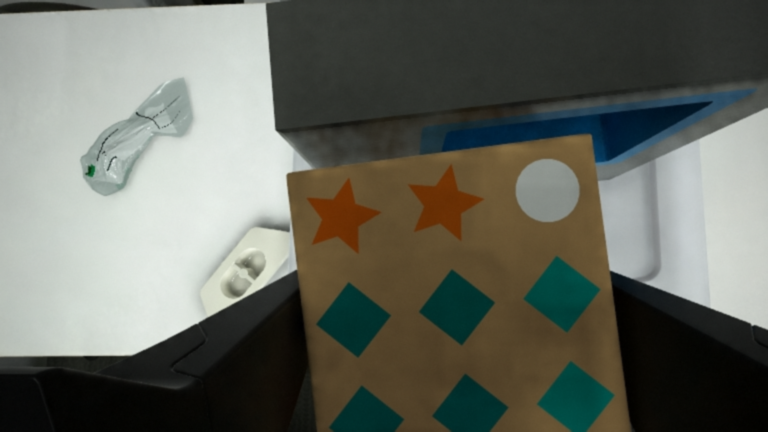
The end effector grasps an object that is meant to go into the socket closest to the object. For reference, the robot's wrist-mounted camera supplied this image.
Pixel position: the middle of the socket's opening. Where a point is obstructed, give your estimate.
(543, 149)
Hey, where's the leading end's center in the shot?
(428, 167)
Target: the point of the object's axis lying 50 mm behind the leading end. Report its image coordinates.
(453, 371)
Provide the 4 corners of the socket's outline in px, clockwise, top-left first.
(445, 131), (718, 100), (607, 161), (433, 180)
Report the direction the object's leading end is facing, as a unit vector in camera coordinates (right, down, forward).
[-0.12, -0.99, 0.02]
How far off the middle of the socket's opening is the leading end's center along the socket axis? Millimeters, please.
5.7 mm
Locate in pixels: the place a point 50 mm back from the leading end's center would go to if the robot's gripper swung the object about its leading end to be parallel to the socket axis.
(452, 377)
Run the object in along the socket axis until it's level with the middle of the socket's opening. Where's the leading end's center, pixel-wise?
(425, 145)
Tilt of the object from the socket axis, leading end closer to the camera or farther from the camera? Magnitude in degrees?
Closer, 6°
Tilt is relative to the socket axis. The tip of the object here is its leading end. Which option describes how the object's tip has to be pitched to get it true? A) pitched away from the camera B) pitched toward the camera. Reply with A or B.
A
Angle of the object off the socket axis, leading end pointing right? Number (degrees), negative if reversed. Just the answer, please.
0
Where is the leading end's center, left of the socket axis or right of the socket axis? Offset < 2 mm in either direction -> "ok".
Left
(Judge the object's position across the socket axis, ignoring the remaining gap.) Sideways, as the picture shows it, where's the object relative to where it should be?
Too far left
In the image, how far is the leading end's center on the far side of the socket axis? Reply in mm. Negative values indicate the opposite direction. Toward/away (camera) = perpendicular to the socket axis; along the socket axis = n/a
-26.0
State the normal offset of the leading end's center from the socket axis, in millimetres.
39.6 mm
